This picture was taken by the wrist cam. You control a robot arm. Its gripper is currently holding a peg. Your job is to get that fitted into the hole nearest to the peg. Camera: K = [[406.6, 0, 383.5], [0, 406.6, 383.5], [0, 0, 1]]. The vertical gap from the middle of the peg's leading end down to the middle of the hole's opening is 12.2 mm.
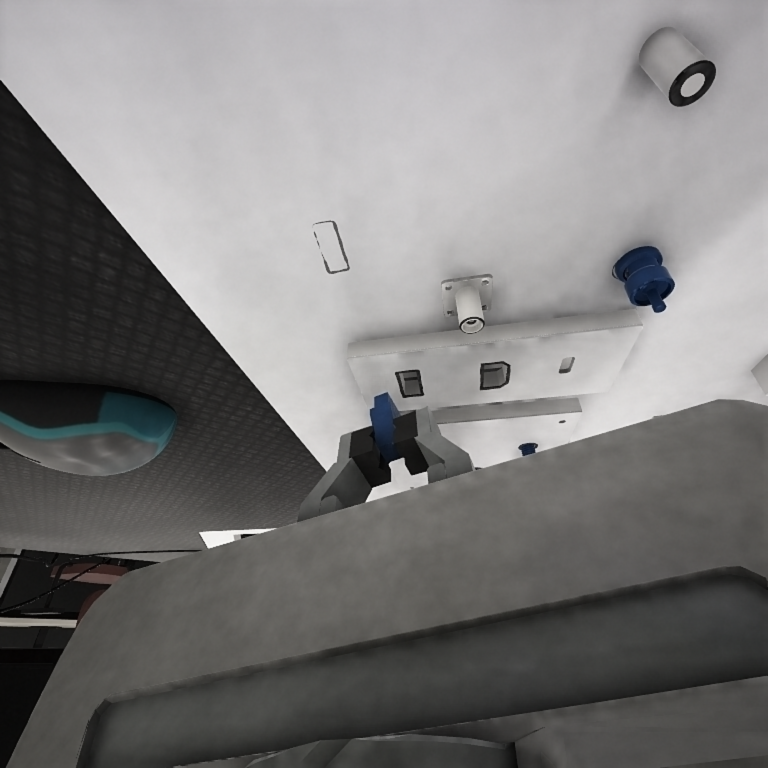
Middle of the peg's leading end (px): [389, 409]
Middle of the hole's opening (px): [410, 384]
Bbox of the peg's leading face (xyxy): [374, 391, 404, 425]
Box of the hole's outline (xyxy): [398, 371, 420, 396]
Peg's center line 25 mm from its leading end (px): [392, 451]
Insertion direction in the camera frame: [-0.01, -0.84, 0.54]
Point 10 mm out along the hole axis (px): [411, 403]
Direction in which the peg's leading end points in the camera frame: [-0.03, -0.60, 0.80]
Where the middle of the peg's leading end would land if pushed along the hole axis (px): [389, 385]
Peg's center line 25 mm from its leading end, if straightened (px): [390, 463]
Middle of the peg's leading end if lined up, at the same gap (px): [411, 408]
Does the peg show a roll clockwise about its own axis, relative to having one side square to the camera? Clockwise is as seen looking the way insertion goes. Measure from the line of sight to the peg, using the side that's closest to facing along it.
No
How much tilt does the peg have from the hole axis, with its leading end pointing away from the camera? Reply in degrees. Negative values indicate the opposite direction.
+20.6
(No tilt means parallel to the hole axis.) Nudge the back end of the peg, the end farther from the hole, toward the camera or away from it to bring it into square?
Away from it
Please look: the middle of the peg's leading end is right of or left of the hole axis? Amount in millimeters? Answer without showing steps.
Left, 9.5 mm
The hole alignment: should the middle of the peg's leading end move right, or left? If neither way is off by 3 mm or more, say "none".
Right
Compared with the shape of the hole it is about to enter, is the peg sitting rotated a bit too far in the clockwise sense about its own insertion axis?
No
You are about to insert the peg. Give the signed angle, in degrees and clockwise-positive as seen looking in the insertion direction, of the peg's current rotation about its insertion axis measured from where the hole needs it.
-14.4°
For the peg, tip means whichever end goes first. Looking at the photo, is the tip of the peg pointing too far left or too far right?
It's pointing too far left.
